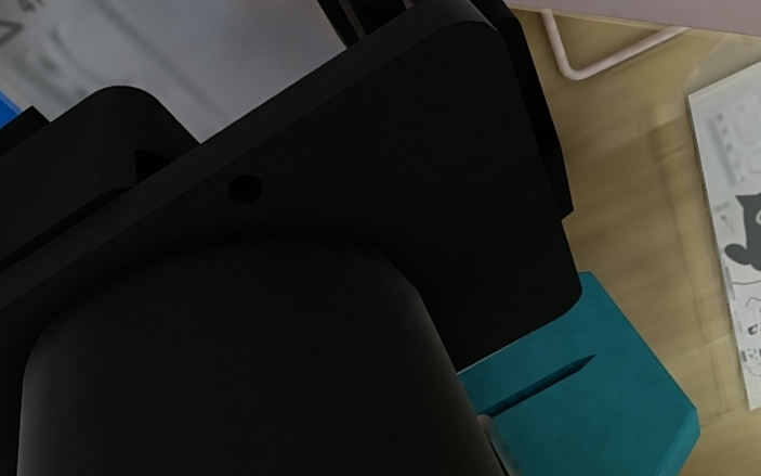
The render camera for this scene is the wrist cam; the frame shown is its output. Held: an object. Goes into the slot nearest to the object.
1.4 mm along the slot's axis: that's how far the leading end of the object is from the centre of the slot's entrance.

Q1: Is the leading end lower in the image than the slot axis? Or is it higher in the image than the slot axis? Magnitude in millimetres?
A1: 14.9 mm higher
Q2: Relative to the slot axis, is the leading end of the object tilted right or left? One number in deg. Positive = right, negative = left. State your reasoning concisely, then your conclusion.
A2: Leading end at (448, 380)
50 mm back along its center line: (395, 317)
If it were straight, that would be at (401, 330)
The difference has a component of 6.6 px left
At about 2.49 px/mm, that's 6.6 / 2.49 = 2.7 mm
Its tail end leans asin(2.7 / 50) = 3° that way, so its leading end points right
Answer: +3
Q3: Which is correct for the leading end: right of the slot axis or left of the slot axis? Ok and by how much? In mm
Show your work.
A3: Leading end at (448, 380), slot at (503, 405)
Gap along the axis ≈ 1.4 mm
Pushed straight in, it lands at (449, 381)
Its miss has a component of 50.7 px left
Scale that way ≈ 2.32 px/mm
Offset = 50.7 / 2.32 = 21.9 mm
Answer: 21.9 mm left
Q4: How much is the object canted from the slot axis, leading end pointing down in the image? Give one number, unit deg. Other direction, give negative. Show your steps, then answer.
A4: Leading end at (448, 380)
50 mm back along its center line: (395, 317)
If it were straight, that would be at (401, 330)
The difference has a component of 15.3 px up in the image
At about 2.34 px/mm, that's 15.3 / 2.34 = 6.5 mm
Its tail end leans asin(6.5 / 50) = 7° that way, so its leading end points down in the image
Answer: +7
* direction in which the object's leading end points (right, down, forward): [0.50, 0.60, 0.63]
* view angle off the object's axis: 38 degrees
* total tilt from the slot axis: 8 degrees
